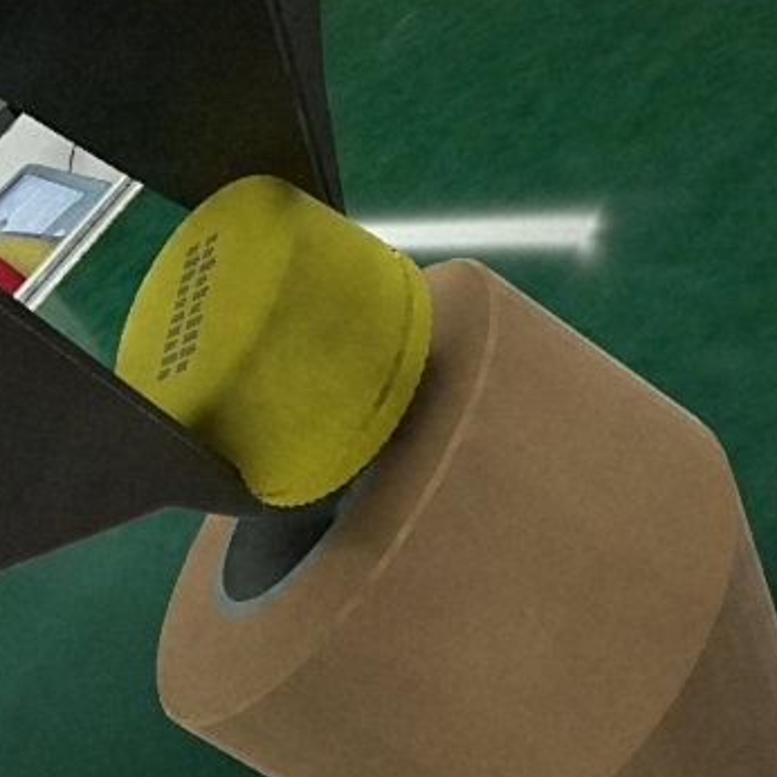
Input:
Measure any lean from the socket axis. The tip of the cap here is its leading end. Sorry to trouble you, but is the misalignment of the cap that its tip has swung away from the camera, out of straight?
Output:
Yes
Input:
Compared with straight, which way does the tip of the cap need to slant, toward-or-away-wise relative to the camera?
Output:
Toward the camera
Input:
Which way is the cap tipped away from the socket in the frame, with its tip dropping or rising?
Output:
rising
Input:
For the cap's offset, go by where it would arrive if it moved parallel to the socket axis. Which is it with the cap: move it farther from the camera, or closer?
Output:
Move it farther from the camera, 8.0 mm.
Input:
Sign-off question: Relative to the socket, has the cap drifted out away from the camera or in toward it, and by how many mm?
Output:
In toward the camera, 8.0 mm
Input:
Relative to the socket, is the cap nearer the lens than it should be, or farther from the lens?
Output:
Nearer
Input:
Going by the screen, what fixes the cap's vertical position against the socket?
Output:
Bring it lower
